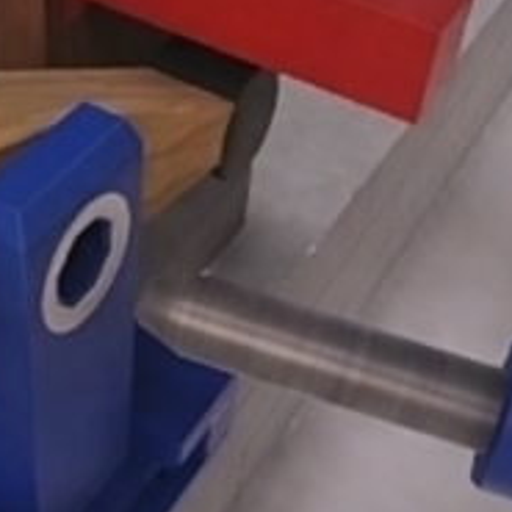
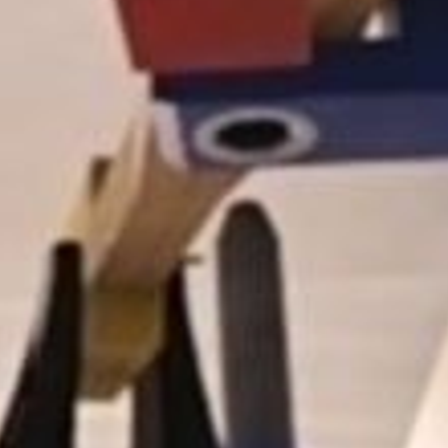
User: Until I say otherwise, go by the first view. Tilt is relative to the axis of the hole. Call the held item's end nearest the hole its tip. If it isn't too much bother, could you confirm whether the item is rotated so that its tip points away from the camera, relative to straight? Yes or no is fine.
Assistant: No
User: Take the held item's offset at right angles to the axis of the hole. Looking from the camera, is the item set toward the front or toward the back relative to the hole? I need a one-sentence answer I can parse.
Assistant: It is set toward the front.
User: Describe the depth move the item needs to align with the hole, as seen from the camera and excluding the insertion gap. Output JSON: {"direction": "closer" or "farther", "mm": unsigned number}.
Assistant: {"direction": "farther", "mm": 3}
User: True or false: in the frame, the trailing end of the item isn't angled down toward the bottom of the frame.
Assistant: True
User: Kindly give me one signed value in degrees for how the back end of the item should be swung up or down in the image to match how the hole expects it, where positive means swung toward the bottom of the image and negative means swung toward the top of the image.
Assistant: +8°
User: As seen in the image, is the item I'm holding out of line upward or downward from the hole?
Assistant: downward
